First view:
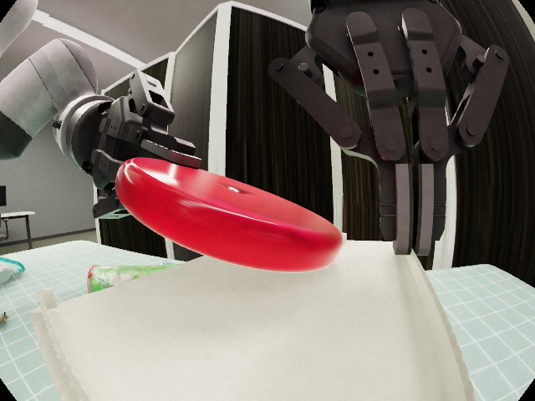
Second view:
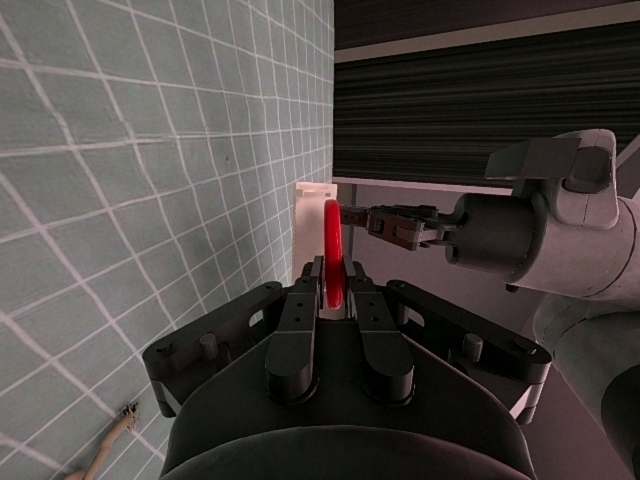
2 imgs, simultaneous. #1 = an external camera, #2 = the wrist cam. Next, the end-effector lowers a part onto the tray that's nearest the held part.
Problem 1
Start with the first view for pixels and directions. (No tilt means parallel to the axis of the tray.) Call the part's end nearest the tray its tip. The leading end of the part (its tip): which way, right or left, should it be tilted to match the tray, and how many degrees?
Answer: Right, 21.1°

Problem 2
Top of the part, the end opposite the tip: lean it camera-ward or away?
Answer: Away

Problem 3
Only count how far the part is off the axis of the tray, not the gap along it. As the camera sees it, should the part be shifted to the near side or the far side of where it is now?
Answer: the near side
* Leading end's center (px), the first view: (227, 215)
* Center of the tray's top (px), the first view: (283, 281)
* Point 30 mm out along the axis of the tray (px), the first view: (281, 195)
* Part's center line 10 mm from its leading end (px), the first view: (235, 194)
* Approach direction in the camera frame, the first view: [0.03, 1.00, 0.04]
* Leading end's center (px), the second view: (325, 253)
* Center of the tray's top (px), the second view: (317, 249)
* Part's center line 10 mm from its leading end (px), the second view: (336, 253)
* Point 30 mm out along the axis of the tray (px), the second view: (343, 255)
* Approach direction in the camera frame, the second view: [-0.91, -0.17, 0.36]
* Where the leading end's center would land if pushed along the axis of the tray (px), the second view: (305, 249)
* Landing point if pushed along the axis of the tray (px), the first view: (230, 262)
